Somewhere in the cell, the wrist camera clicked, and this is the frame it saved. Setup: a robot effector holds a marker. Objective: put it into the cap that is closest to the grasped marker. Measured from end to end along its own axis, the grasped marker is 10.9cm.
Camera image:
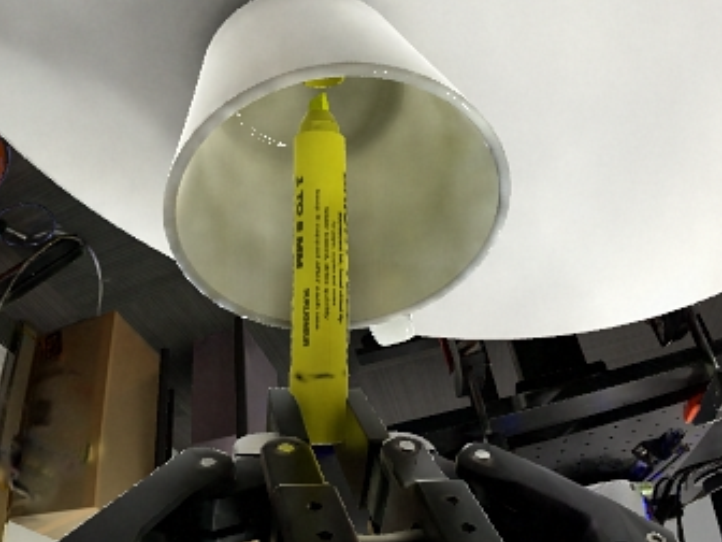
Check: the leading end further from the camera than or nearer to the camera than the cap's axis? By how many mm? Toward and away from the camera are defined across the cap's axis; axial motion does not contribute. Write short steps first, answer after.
Leading end at (319, 93), cap at (319, 78)
Gap along the axis ≈ 6.7 mm
Pushed straight in, it lands at (318, 75)
Its miss has a component of 2.8 px nearer to the camera
Scale that way ≈ 1.25 px/mm
Offset = 2.8 / 1.25 = 2.2 mm
Answer: Nearer, 2.2 mm
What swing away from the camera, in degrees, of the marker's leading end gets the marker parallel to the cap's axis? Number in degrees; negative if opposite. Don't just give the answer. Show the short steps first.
If it were straight, the marker would be seen about 67° from end-on
It's seen about 65° from end-on
Its back end leans 67 - 65 = 2° nearer to the camera, so its leading end points further from the camera
Answer: -2
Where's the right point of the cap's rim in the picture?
(342, 78)
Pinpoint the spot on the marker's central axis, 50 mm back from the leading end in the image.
(322, 244)
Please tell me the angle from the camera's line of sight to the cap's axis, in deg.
65 degrees
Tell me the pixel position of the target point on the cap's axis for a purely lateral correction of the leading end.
(320, 96)
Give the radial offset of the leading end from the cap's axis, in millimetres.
2.3 mm
